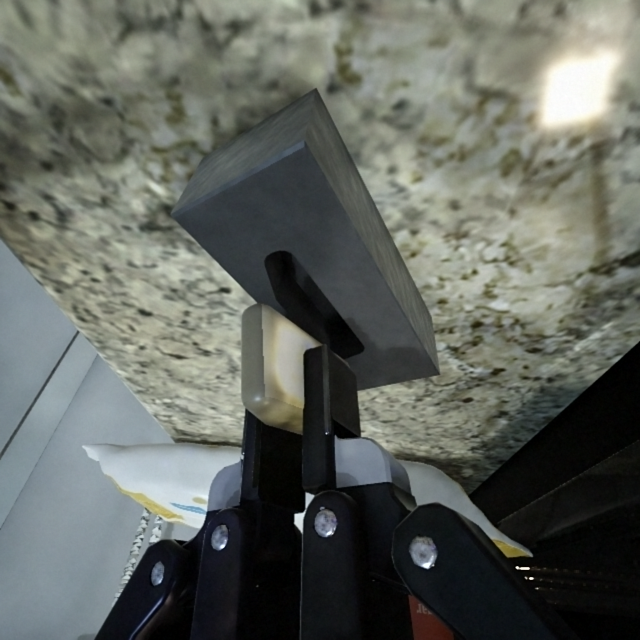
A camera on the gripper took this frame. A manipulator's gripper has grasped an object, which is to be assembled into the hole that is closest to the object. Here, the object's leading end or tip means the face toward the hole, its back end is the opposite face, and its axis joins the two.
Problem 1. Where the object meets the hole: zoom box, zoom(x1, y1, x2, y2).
zoom(150, 220, 390, 460)
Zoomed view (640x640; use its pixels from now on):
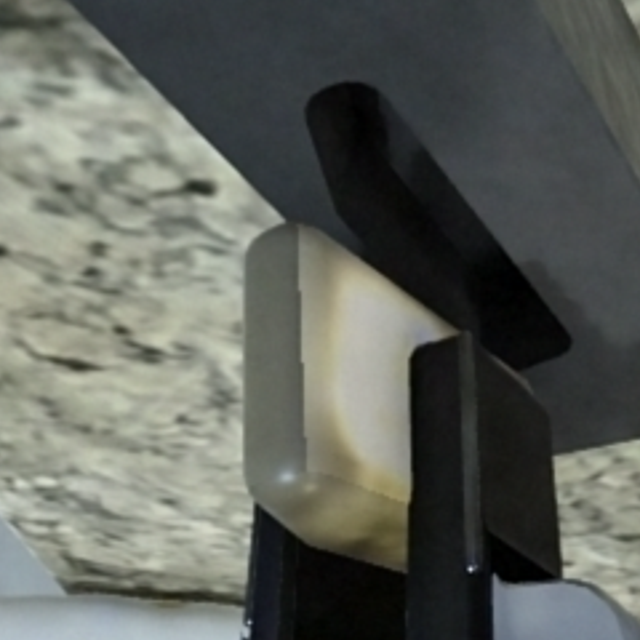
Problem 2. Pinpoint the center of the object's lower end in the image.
(390, 326)
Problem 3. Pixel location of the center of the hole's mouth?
(435, 252)
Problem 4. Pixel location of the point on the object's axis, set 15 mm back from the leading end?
(401, 445)
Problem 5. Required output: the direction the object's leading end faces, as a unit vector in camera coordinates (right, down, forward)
[-0.11, -0.85, 0.51]
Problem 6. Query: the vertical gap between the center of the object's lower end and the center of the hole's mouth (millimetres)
12
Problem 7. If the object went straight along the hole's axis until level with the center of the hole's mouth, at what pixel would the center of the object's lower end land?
(401, 251)
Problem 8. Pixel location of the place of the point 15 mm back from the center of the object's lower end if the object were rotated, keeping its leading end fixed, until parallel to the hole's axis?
(374, 437)
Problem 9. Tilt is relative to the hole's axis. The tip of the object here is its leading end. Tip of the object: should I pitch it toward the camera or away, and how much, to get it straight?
Away, 7°
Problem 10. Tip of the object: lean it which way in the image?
Right
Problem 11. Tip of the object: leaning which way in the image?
Left
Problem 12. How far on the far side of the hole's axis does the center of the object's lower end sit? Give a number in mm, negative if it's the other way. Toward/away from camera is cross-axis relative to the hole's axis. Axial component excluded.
1
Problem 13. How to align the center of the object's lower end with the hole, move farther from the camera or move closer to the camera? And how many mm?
1 mm closer
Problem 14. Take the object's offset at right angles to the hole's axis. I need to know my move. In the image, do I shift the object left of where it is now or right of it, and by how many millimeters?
Right of it, 4 mm
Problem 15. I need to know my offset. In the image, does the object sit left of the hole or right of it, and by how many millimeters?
Left of it, 4 mm
